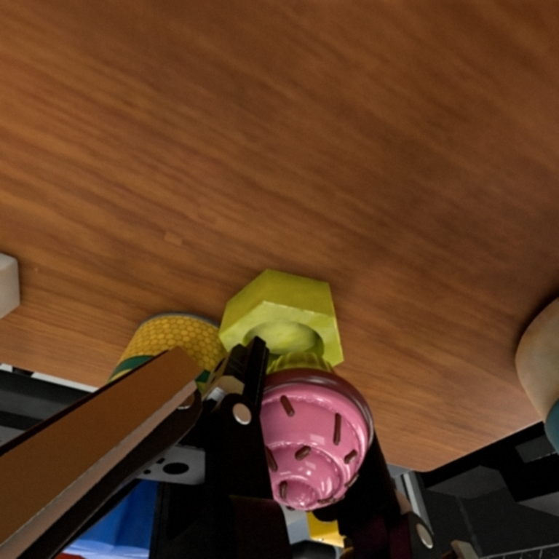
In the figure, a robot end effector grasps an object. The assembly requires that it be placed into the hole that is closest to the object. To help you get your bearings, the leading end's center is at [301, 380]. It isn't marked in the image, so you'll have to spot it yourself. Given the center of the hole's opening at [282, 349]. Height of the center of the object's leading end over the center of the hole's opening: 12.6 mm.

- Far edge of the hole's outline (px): [283, 374]
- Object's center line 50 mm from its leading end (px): [303, 496]
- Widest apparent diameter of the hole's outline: 83 px
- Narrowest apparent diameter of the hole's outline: 54 px
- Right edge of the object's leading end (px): [338, 381]
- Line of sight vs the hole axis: 51°
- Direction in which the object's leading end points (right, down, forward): [0.06, -0.33, 0.94]
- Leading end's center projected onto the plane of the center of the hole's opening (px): [300, 358]

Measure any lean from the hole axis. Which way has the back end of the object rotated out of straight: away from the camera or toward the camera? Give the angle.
Toward the camera, 17°

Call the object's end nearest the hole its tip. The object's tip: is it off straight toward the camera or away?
Away, by 17°.

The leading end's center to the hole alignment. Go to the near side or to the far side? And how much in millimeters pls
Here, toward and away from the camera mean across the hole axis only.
Near side, 6.5 mm

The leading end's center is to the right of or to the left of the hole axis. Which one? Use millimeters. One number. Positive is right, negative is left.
8.8

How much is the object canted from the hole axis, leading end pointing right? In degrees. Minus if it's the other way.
1
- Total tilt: 17°
